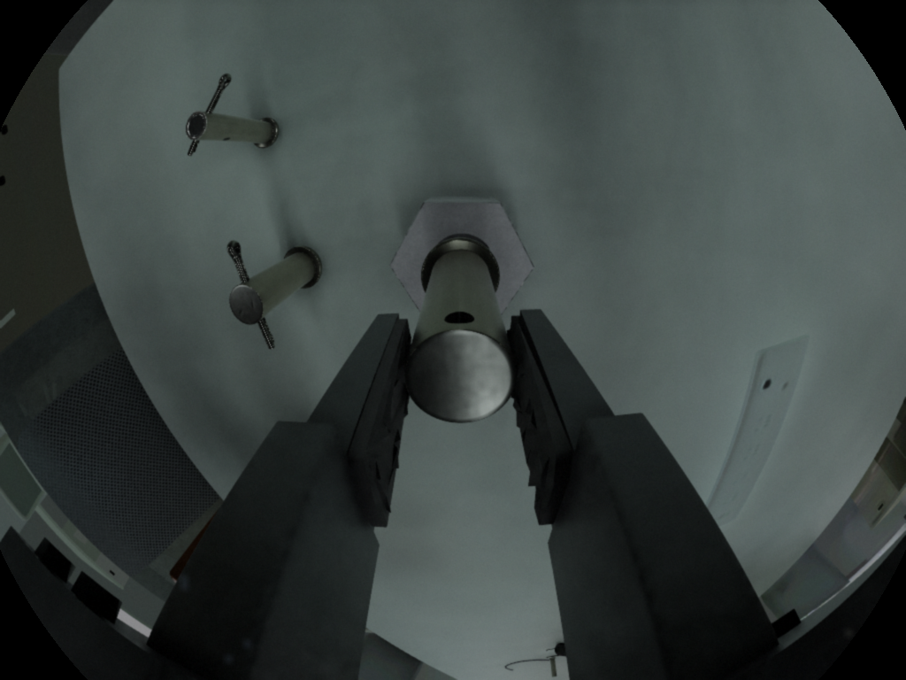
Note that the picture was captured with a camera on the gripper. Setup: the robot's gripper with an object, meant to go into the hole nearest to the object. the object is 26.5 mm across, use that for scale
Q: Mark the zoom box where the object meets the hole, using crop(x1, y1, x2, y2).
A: crop(330, 170, 580, 420)
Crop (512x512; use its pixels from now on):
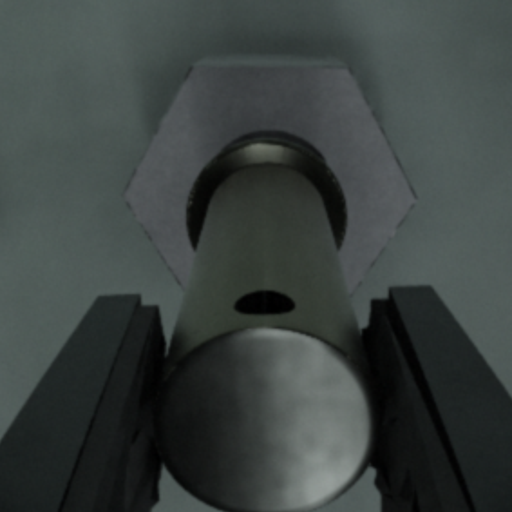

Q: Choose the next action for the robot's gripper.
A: Shift the object 4.3 mm toward the bottom of the picture. Then push it straight in.

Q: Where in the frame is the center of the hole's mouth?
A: (269, 195)

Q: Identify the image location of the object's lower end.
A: (266, 215)

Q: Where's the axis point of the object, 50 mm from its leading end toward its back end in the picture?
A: (266, 352)

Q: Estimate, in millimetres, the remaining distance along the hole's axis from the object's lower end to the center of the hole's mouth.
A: Unclear from nearly end-on: about 28 to 43 mm. A look from the side would help.

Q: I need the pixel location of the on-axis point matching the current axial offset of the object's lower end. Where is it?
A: (268, 239)

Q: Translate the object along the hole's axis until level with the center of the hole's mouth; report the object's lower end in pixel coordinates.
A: (268, 175)

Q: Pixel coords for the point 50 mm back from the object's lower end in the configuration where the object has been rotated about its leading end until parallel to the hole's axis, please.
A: (261, 349)
